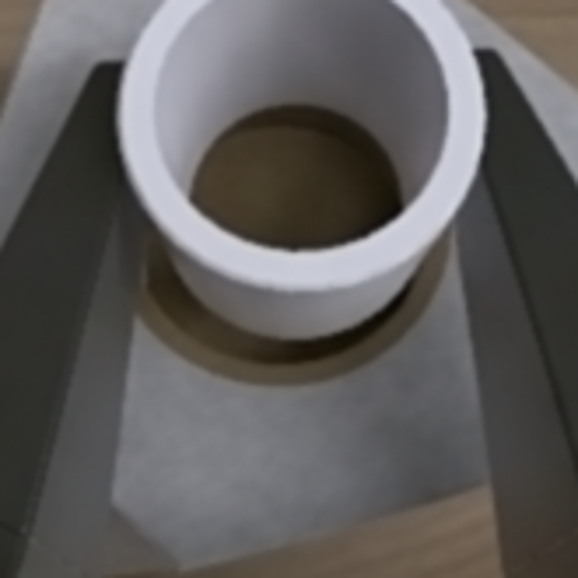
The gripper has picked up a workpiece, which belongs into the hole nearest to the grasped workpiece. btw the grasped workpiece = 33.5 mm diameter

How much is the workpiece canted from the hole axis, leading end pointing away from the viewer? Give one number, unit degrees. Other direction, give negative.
4
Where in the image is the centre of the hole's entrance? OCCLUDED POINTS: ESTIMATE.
[280, 215]
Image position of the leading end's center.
[295, 205]
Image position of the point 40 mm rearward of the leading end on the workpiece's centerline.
[301, 107]
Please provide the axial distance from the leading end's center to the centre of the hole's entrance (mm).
2.8 mm
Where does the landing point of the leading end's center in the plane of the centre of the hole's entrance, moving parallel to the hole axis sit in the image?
[295, 212]
